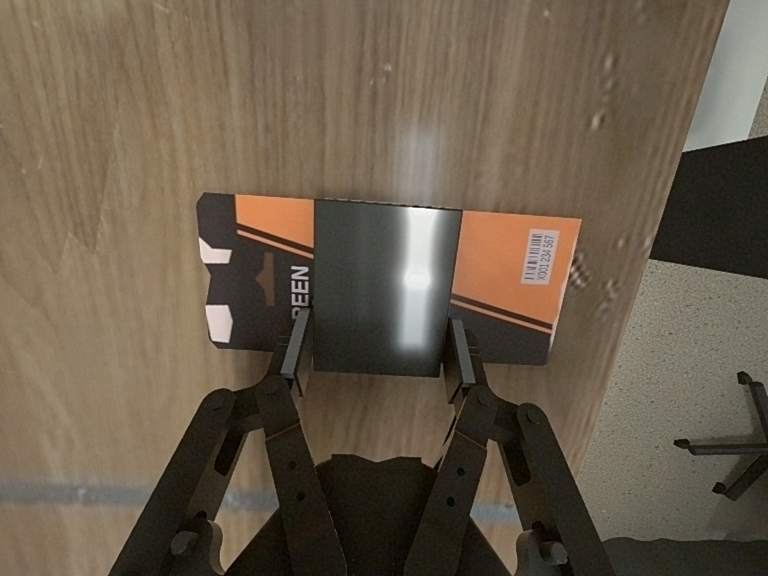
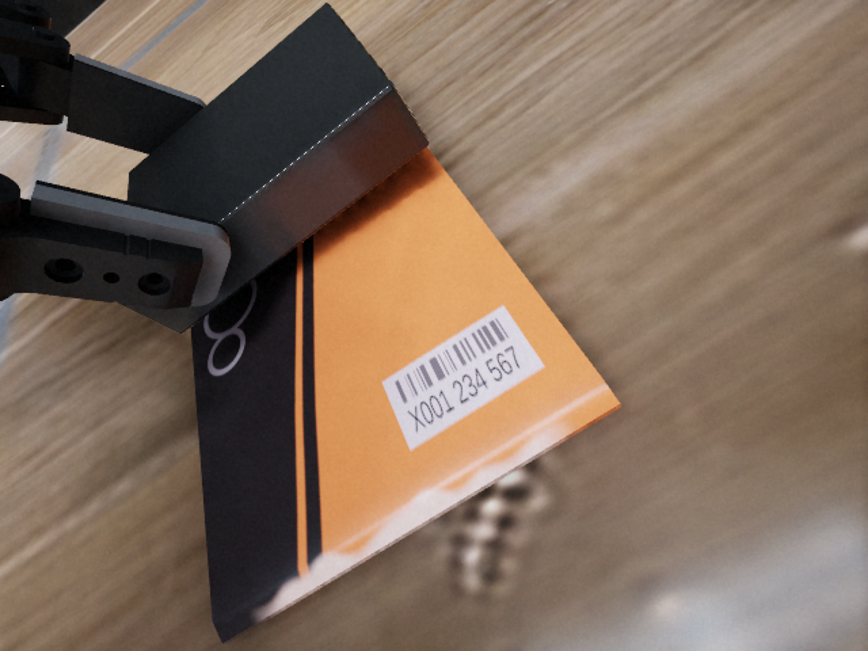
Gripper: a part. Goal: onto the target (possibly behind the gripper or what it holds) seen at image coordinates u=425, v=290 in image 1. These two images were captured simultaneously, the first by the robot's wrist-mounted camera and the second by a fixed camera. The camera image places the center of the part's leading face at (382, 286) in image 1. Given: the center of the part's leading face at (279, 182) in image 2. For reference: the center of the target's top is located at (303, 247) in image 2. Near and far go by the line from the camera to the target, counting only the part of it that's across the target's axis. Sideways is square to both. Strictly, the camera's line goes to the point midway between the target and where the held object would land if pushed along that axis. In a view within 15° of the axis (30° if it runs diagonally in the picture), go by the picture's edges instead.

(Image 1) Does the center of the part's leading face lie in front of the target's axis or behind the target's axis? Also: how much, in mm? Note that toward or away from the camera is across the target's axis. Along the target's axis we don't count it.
In front, 12.9 mm
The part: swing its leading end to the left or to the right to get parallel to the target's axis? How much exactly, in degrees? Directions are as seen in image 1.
Left, 1°
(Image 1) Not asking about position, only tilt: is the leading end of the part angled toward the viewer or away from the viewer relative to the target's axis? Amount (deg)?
Toward, 1°
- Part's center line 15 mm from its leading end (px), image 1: (382, 294)
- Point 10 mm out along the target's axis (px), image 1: (428, 295)
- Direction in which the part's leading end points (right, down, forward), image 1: [-0.02, -0.28, 0.96]
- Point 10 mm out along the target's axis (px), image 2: (280, 226)
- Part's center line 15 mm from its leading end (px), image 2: (243, 146)
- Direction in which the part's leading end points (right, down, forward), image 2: [0.46, 0.45, 0.77]
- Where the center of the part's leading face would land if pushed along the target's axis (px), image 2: (294, 196)
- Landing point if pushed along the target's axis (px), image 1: (381, 283)
